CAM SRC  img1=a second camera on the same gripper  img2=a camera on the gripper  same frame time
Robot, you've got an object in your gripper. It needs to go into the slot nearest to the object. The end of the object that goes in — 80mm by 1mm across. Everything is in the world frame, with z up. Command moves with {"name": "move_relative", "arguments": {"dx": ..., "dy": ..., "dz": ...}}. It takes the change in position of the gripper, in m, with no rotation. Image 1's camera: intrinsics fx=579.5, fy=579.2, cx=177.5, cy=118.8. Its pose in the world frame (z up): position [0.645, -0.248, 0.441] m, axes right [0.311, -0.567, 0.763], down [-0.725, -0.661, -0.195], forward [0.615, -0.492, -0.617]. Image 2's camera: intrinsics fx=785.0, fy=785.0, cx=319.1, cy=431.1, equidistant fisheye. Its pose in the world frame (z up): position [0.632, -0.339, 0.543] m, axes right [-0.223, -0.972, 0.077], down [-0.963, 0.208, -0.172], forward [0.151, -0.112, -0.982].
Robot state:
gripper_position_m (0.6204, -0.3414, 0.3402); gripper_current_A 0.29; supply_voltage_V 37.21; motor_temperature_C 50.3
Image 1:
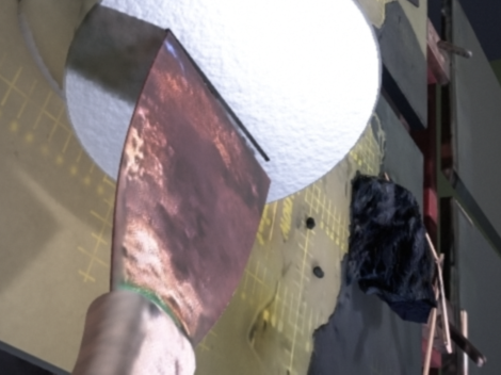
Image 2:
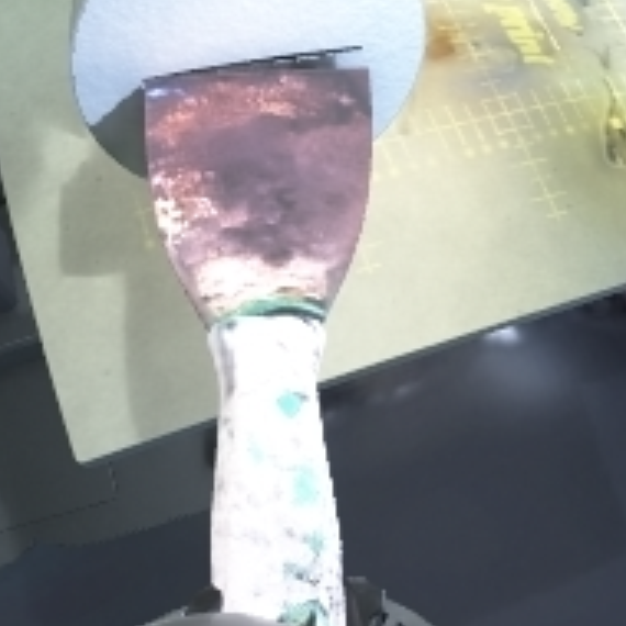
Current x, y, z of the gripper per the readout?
(0.6204, -0.3414, 0.3402)
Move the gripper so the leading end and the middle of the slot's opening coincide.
{"name": "move_relative", "arguments": {"dx": 0.0066, "dy": -0.0001, "dz": -0.0025}}
